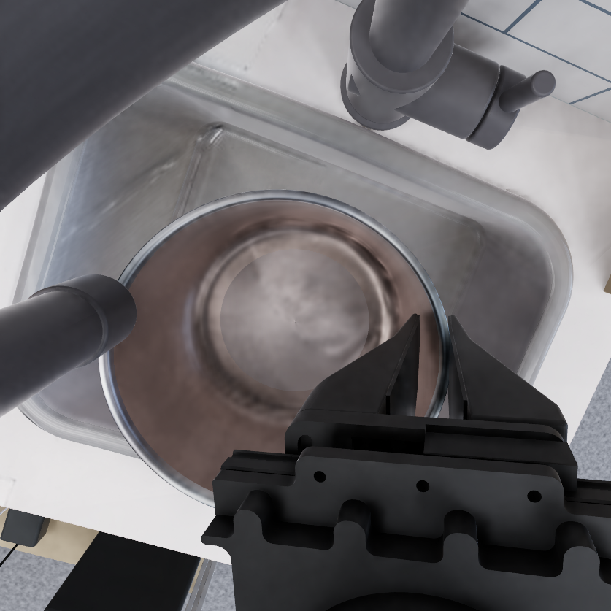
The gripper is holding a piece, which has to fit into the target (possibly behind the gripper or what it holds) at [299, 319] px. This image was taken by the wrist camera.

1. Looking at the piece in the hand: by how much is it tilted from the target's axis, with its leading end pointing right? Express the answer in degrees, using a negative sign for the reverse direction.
1
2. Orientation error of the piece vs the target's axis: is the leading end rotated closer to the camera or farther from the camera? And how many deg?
1° closer
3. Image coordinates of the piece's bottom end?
[296, 321]
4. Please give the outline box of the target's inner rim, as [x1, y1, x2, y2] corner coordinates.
[5, 50, 578, 531]
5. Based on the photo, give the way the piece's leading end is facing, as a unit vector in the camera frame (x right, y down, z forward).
[-0.07, -0.16, 0.98]
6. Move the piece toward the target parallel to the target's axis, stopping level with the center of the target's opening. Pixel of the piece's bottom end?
[296, 319]
